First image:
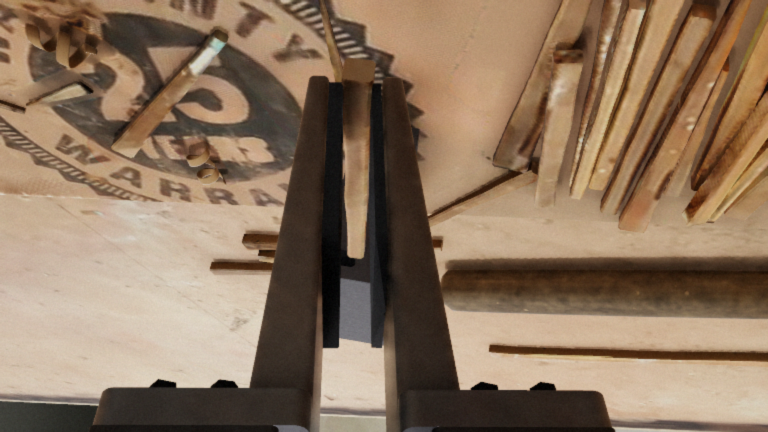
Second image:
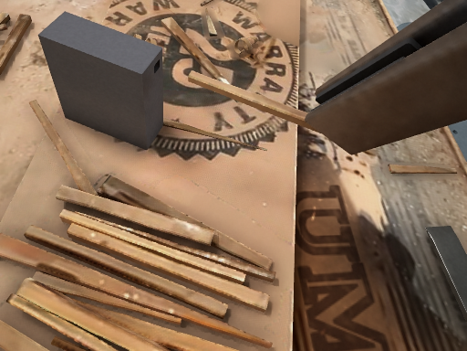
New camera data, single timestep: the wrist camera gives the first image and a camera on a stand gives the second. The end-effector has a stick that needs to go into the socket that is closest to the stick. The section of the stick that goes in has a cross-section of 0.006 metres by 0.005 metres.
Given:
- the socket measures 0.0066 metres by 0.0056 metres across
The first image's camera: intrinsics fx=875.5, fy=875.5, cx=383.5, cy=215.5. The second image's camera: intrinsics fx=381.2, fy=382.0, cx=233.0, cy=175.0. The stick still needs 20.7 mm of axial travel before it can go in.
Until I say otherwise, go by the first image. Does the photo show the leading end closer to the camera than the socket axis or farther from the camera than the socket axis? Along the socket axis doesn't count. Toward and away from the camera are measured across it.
Closer
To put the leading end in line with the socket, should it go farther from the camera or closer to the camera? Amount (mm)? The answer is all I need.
Farther, 7.6 mm
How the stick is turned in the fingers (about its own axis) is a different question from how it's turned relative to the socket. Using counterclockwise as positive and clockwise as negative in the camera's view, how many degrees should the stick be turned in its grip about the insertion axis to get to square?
+9°
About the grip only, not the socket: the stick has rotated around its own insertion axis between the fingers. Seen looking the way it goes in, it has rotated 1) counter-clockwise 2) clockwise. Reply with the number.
2
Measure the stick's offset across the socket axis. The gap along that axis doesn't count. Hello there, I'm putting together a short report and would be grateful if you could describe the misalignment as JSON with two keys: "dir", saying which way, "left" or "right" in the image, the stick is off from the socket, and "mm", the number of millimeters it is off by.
{"dir": "right", "mm": 3.3}
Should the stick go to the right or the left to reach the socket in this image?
The left
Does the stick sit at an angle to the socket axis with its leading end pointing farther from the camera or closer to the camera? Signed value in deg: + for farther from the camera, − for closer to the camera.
+1
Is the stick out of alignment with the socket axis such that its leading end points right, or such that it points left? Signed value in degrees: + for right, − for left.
-1
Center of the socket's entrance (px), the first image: [345, 258]
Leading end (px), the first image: [356, 251]
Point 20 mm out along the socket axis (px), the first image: [344, 230]
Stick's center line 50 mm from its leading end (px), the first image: [357, 167]
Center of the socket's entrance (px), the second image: [157, 66]
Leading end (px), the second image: [190, 75]
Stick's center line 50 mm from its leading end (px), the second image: [283, 111]
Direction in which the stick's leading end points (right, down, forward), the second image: [-0.92, -0.37, 0.09]
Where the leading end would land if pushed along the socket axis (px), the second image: [152, 61]
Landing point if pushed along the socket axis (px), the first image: [356, 279]
